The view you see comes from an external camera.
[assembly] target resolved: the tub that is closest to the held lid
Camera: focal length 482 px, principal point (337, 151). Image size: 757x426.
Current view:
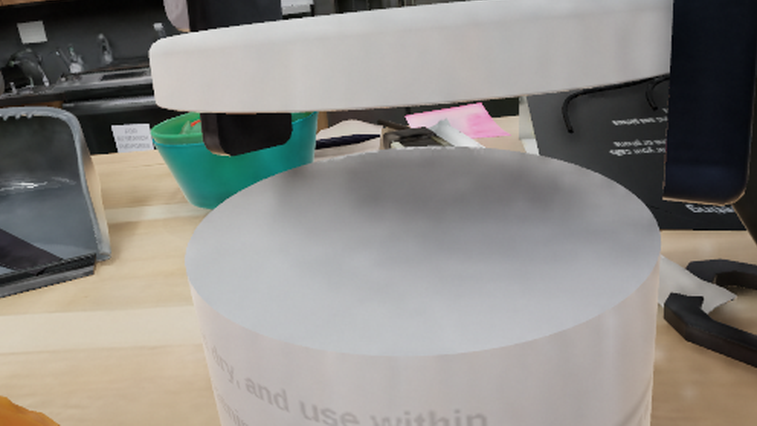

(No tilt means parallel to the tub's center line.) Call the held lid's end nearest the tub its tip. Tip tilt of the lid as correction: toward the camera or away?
As correction, the tip should be tilted 4° away from the camera.
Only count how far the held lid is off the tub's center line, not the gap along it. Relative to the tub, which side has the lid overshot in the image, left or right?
Right
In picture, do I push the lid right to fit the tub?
No
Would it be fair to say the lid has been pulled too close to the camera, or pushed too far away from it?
pushed
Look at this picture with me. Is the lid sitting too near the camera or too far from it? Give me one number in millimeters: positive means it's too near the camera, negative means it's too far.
-5.2 mm
